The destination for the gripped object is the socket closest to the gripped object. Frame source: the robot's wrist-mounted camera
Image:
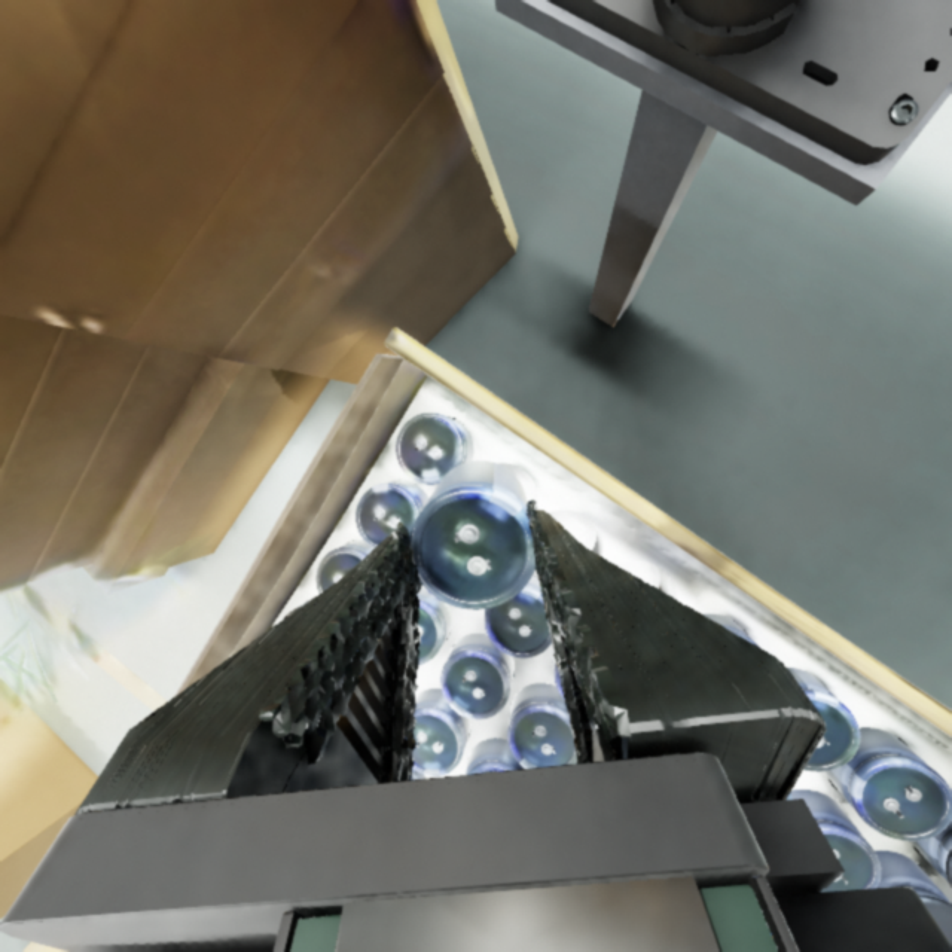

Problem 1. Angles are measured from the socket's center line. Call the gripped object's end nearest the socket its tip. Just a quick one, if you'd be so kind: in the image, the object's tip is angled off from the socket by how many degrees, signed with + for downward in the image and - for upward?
-8°
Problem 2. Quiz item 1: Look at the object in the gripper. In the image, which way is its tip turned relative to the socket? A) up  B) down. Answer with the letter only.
A
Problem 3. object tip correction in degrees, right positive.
8
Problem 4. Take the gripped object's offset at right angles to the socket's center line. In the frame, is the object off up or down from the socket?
up
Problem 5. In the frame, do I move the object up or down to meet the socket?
down
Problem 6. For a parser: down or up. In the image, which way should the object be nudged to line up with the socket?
down
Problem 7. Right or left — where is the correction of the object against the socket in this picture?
Right
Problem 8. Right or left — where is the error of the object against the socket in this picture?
Left
